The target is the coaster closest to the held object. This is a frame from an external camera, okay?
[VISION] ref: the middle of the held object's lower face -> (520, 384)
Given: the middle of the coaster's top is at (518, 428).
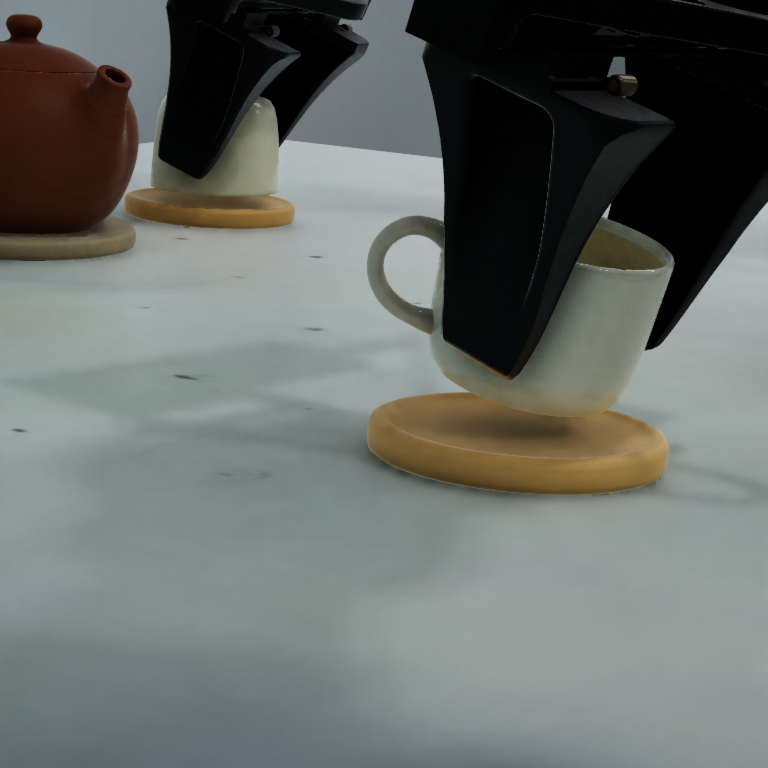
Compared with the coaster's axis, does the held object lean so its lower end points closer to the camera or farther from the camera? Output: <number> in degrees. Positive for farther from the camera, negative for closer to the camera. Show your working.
If it were straight, the held object would be seen about 78° from end-on
It's seen about 72° from end-on
Its rear end leans 78 - 72 = 6° closer to the camera, so its lower end points farther from the camera
Final answer: 6

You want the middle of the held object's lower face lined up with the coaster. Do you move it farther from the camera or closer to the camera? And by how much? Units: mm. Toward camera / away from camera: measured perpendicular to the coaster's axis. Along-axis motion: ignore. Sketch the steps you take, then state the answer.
Lower end at (520, 384), coaster at (518, 428)
Gap along the axis ≈ 10.3 mm
Pushed straight on, it lands at (516, 425)
Its miss has a component of 3.0 px farther from the camera
Scale that way ≈ 0.92 px/mm
Offset = 3.0 / 0.92 = 3.3 mm
Final answer: Closer, 3.3 mm

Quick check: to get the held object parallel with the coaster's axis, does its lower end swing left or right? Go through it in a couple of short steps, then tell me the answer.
Lower end at (520, 384)
10 mm back along its center line: (531, 347)
If it were straight, that would be at (523, 344)
The difference has a component of 7.4 px right
At about 4.11 px/mm, that's 7.4 / 4.11 = 1.8 mm
Its rear end leans asin(1.8 / 10) = 10° that way, so its lower end points left
Final answer: Right
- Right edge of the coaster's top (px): (670, 442)
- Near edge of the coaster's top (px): (515, 465)
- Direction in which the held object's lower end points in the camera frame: [-0.24, 0.92, 0.32]
